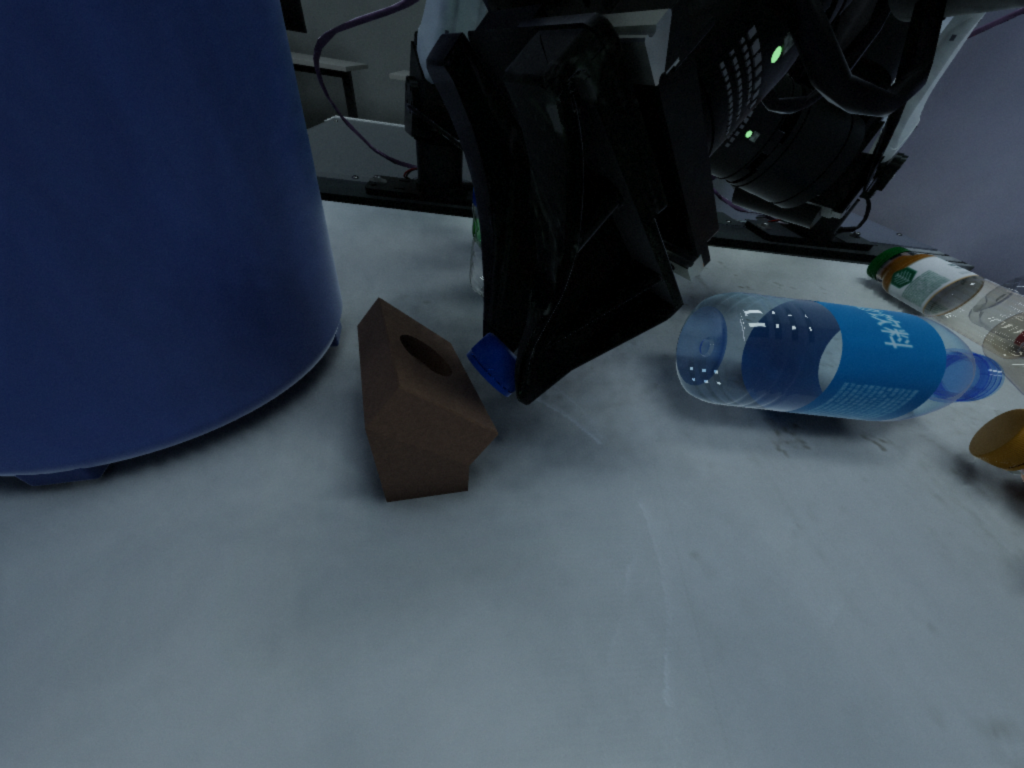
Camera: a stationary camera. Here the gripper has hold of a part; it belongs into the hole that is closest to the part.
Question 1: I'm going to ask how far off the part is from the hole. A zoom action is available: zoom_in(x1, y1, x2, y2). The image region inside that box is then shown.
zoom_in(340, 270, 570, 500)
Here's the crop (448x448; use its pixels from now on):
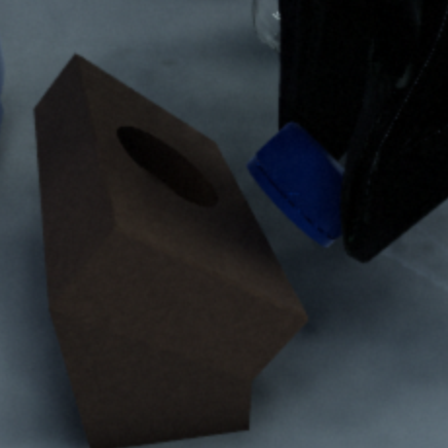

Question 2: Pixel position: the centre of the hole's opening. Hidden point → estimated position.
(169,166)

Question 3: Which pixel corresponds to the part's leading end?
(288,204)

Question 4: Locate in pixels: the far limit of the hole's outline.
(184,156)

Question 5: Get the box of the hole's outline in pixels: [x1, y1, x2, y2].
[117, 126, 218, 207]

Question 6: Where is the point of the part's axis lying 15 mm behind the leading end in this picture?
(331,163)

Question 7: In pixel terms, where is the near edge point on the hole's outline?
(152,177)

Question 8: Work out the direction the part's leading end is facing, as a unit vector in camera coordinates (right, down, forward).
[-0.72, 0.68, 0.11]

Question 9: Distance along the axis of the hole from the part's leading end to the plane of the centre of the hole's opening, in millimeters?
12.3 mm

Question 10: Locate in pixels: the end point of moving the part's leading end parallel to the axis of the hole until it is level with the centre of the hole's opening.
(257,240)

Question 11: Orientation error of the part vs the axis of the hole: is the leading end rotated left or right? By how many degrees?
left, 5°

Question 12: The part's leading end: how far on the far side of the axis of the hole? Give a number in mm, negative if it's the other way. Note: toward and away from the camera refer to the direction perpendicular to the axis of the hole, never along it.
-1.4

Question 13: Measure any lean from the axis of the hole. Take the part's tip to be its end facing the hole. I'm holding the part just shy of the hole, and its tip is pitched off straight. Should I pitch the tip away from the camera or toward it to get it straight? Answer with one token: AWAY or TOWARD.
AWAY

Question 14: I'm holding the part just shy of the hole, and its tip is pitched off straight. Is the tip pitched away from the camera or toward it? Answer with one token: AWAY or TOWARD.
TOWARD

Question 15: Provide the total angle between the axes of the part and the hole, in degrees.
7°
